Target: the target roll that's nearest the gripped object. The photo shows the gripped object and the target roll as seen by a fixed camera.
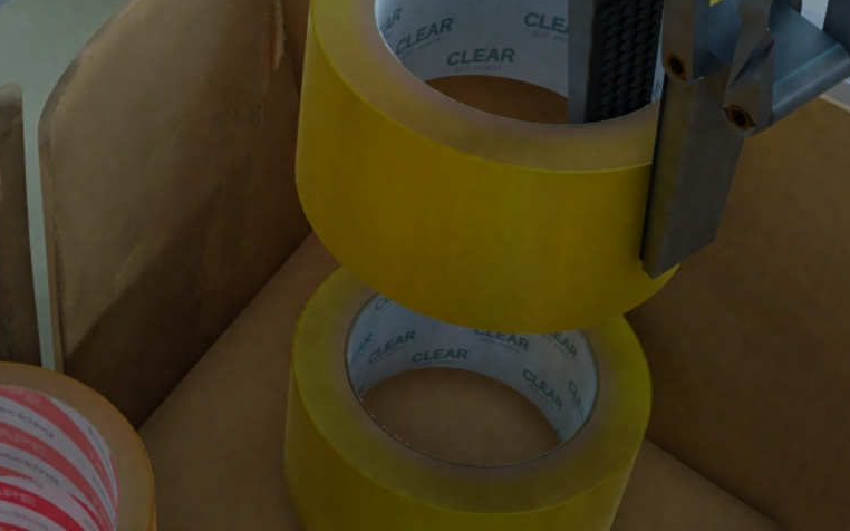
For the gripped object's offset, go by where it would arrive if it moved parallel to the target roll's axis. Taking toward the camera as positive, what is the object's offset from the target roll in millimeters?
-1.7 mm
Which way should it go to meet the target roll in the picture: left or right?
Right
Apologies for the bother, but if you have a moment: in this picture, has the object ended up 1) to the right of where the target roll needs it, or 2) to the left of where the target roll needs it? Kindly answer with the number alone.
2
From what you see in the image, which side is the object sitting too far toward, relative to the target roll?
The left
